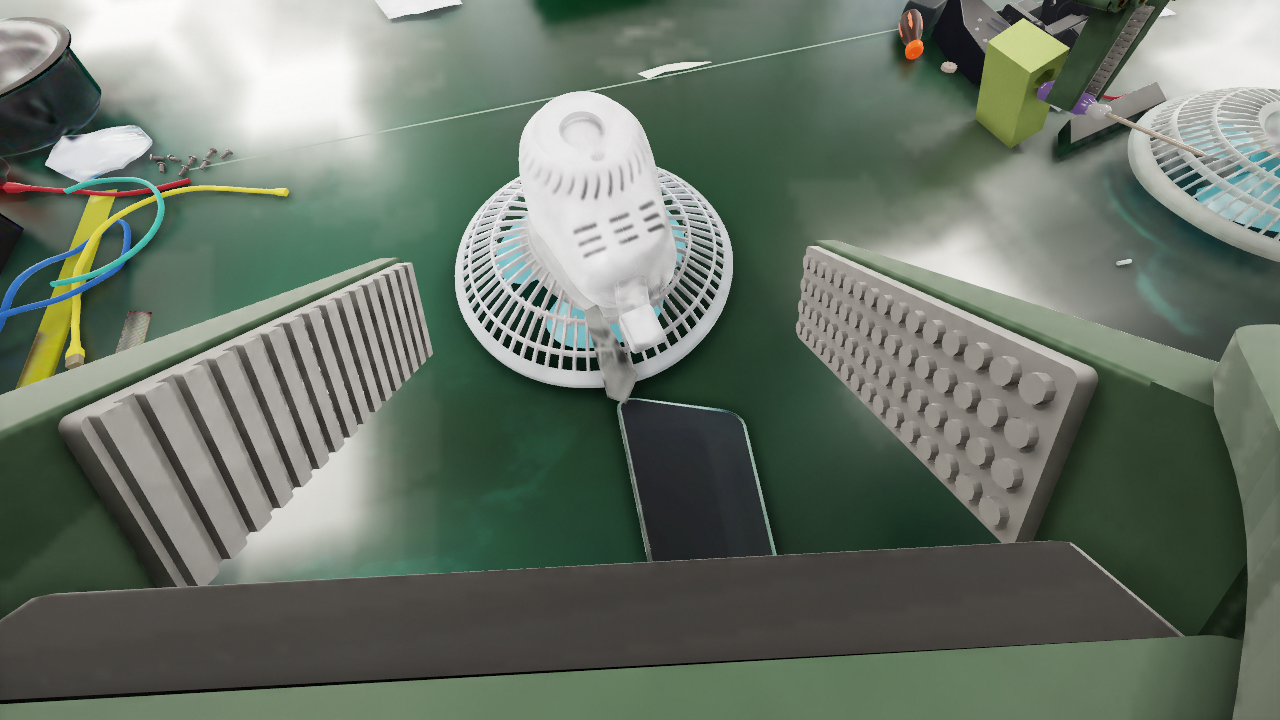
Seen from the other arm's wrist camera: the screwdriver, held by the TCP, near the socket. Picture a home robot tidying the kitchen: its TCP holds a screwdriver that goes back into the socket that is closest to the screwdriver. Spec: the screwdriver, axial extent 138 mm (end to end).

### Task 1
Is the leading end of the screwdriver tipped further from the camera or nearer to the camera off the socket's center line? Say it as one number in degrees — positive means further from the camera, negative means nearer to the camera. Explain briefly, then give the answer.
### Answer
If it were straight, the screwdriver would be seen about 62° from end-on
It's seen about 57° from end-on
Its rear end leans 62 - 57 = 5° nearer to the camera, so its leading end points further from the camera
Answer: 5

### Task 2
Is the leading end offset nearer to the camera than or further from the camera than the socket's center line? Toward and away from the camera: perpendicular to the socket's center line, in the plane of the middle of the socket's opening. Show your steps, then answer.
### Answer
Leading end at (1042, 88), socket at (1044, 78)
Gap along the axis ≈ 2.9 mm
Pushed straight in, it lands at (1040, 86)
Its miss has a component of 3.3 px further from the camera
Scale that way ≈ 0.56 px/mm
Offset = 3.3 / 0.56 = 5.9 mm
Answer: Further

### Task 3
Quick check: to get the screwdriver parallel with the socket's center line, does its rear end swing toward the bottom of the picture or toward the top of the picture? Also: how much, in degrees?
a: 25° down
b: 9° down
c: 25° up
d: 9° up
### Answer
b

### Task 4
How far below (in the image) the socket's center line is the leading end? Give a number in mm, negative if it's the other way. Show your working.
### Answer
Leading end at (1042, 88), socket at (1044, 78)
Gap along the axis ≈ 2.9 mm
Pushed straight in, it lands at (1040, 86)
Its miss has a component of 8.7 px toward the bottom of the picture
Scale that way ≈ 1.61 px/mm
Offset = 8.7 / 1.61 = 5.4 mm
Answer: 5.4
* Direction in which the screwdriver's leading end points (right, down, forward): [-0.30, -0.72, 0.63]
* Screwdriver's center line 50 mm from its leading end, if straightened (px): (1086, 119)
